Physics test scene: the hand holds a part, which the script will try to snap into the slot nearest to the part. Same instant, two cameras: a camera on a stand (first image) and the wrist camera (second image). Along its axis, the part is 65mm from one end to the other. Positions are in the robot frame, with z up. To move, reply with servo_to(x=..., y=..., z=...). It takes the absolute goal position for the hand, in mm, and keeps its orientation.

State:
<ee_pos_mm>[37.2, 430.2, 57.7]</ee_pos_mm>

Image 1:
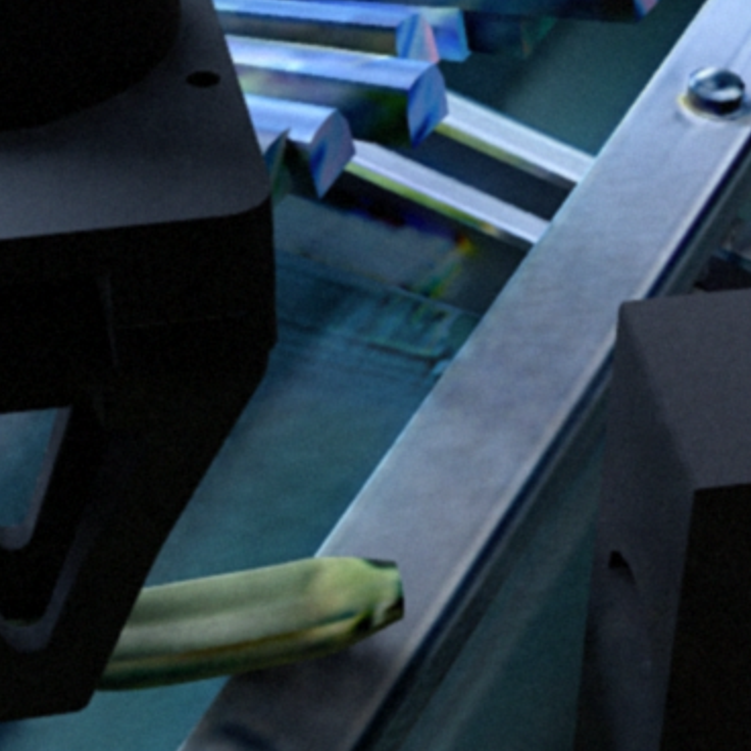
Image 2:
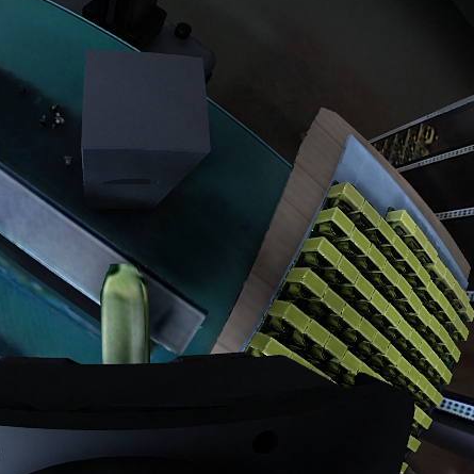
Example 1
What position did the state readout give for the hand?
[37.2, 430.2, 57.7]
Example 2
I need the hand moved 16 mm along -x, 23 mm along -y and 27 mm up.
servo_to(x=21.2, y=407.2, z=84.7)
